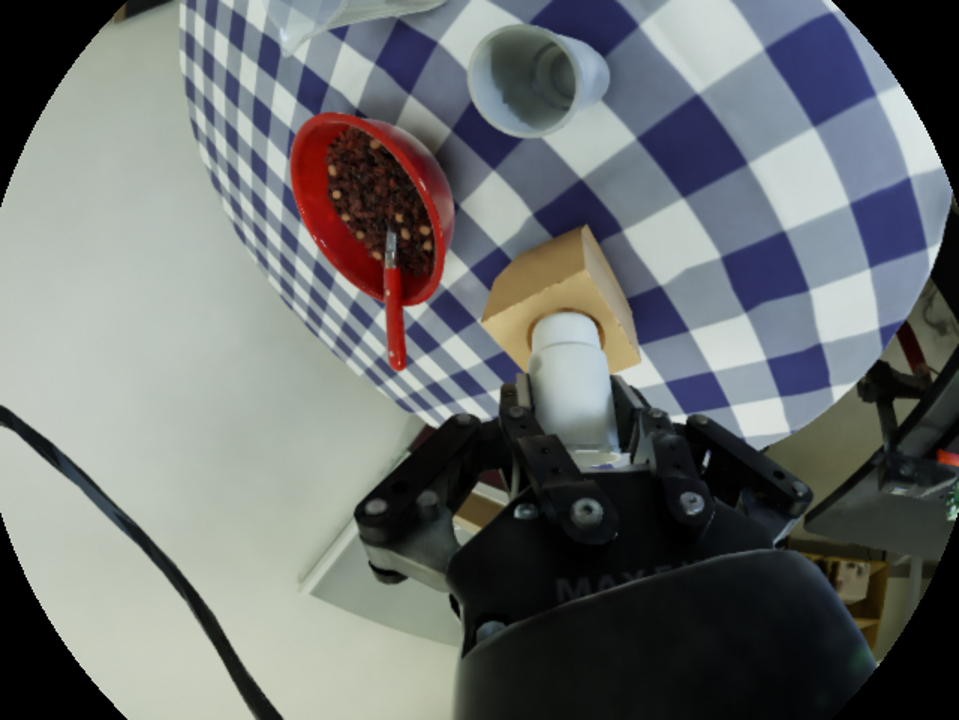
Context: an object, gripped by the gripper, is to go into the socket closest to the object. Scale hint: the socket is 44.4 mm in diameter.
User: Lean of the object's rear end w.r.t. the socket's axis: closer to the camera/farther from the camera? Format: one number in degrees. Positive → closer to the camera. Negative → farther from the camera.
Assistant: -20

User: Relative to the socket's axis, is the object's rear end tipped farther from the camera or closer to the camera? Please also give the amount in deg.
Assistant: Farther, 20°

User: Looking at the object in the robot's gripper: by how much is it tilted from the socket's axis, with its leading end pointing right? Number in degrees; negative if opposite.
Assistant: -6

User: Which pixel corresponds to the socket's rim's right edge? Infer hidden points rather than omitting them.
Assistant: (605, 341)

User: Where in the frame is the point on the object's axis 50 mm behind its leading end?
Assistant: (570, 420)

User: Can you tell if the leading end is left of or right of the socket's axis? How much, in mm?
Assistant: Left, 1.1 mm

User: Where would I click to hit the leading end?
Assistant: (564, 326)

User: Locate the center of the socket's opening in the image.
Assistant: (565, 340)

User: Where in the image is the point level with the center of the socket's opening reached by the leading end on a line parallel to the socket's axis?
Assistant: (564, 318)

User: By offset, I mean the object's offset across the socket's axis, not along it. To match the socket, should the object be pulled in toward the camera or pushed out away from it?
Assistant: Pushed out

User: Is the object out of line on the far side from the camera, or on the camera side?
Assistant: On the camera side, 15.1 mm.

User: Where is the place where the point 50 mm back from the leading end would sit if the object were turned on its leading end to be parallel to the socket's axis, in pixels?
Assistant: (560, 400)

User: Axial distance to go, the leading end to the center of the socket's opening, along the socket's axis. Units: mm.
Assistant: 6.5 mm
